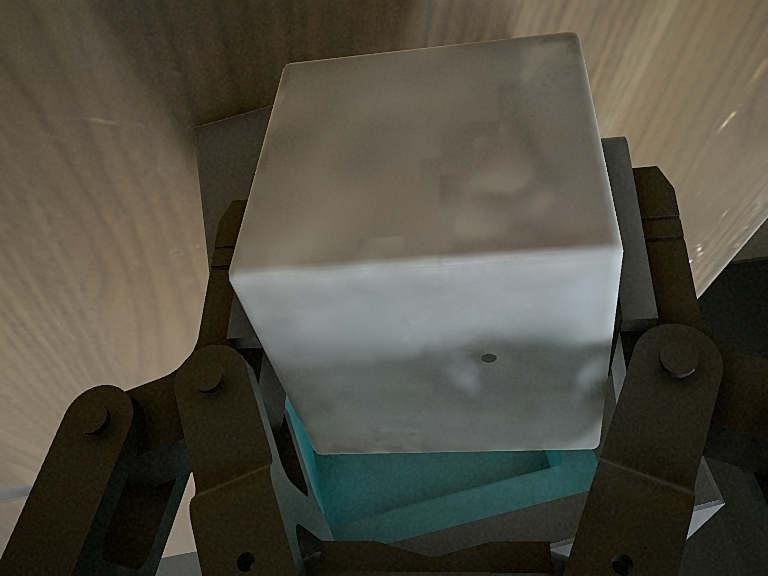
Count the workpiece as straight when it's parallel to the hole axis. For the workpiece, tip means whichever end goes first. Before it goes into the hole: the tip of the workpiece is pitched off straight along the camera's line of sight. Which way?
Toward the lens
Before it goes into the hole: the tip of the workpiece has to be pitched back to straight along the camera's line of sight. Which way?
Away from the lens
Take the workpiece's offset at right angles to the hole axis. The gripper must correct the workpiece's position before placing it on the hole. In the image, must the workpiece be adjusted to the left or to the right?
To the left
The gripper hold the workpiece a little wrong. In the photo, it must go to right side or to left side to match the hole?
Left side
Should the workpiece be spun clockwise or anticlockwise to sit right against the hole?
anticlockwise
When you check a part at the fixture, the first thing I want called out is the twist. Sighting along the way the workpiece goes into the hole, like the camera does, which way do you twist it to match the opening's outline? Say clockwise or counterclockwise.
counterclockwise
